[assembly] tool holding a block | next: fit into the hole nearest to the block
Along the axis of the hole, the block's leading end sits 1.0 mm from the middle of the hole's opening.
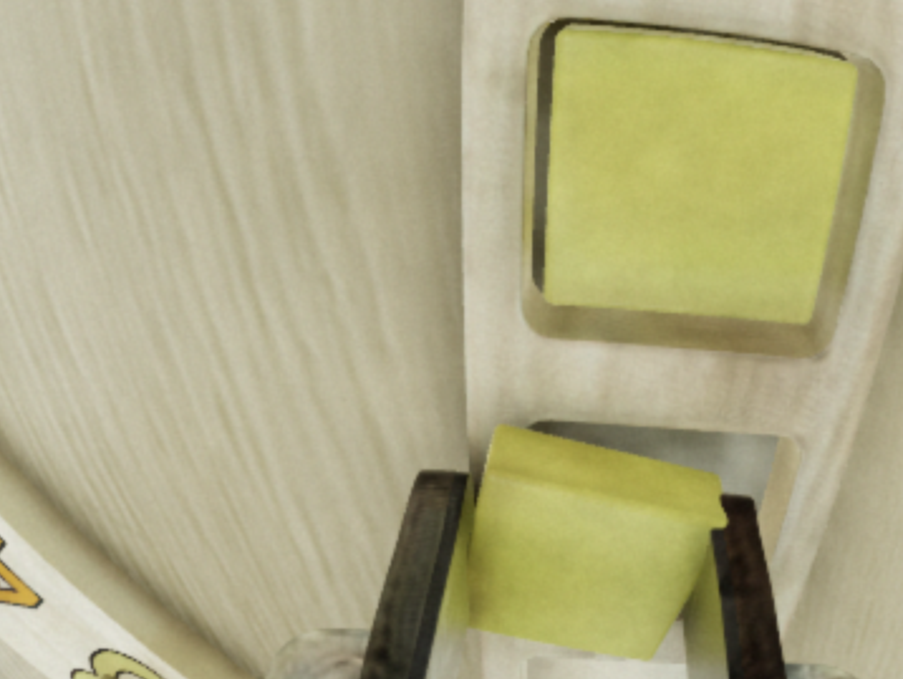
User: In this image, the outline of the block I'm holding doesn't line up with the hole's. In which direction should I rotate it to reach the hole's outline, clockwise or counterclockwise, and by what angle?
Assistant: Counterclockwise, 12°.

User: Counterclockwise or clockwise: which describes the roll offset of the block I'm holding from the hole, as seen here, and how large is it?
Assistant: Clockwise, 12°.

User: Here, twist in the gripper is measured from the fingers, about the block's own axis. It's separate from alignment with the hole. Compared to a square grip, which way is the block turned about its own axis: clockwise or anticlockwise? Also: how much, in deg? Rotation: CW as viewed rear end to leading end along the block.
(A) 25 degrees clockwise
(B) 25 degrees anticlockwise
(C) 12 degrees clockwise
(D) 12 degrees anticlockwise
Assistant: C

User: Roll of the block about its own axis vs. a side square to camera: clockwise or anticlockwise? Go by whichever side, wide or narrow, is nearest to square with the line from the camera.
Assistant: clockwise

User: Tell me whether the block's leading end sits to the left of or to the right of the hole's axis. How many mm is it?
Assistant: left, 10.2 mm

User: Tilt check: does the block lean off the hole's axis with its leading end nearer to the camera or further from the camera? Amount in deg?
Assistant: nearer, 3 degrees

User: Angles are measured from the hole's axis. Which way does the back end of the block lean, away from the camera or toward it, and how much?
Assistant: Away from the camera, 3 degrees.

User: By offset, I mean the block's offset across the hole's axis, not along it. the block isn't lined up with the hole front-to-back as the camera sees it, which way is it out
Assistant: forward, toward the camera

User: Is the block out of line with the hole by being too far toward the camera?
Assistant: Yes
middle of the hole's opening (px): (651, 535)
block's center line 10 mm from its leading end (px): (579, 578)
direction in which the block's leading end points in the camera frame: [0.02, -0.59, 0.81]
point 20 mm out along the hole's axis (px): (657, 639)
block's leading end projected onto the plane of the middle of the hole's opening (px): (582, 522)
